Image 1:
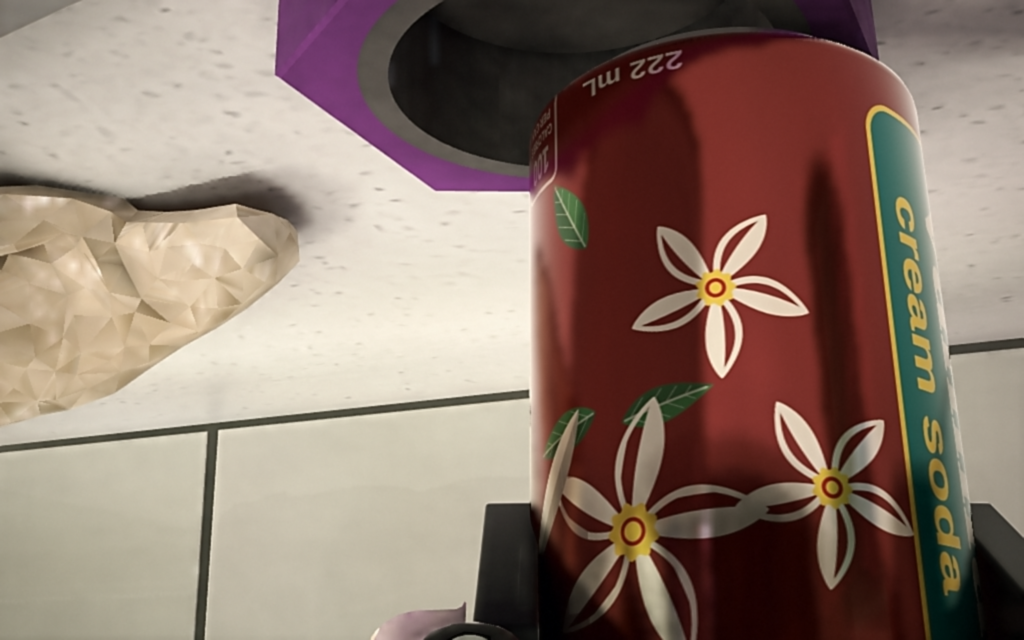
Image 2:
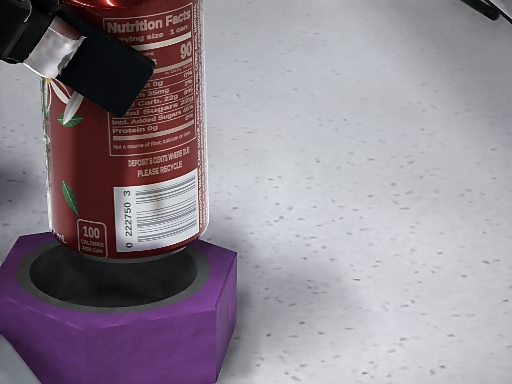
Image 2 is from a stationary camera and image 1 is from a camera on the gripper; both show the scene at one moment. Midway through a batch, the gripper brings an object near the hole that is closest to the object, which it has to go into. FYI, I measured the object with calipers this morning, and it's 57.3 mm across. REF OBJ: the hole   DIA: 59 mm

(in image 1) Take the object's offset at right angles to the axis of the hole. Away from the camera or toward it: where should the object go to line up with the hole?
Toward it
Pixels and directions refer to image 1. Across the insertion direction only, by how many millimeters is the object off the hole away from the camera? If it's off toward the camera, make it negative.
+6 mm
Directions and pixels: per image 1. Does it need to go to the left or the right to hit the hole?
left
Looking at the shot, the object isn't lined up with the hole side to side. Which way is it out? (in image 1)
Right
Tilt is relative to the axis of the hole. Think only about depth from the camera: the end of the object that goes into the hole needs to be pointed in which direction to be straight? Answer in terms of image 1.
Toward the camera
